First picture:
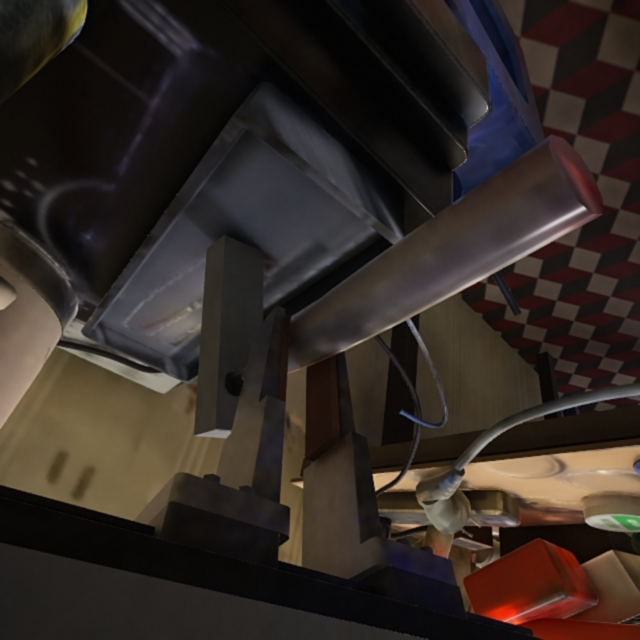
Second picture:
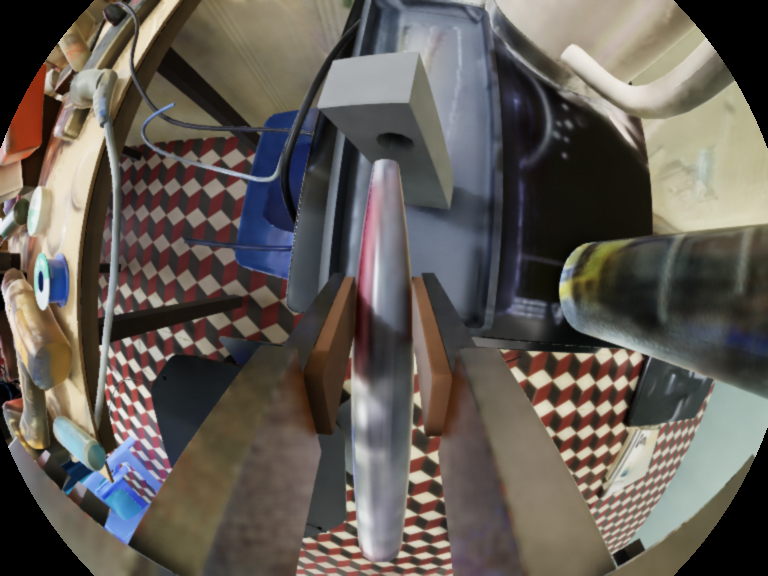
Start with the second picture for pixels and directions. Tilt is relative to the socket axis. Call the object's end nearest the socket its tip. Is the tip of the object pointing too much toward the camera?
No
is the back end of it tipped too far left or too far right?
right
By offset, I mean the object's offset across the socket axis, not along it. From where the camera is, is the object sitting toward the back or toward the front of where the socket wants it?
back
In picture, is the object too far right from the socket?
No
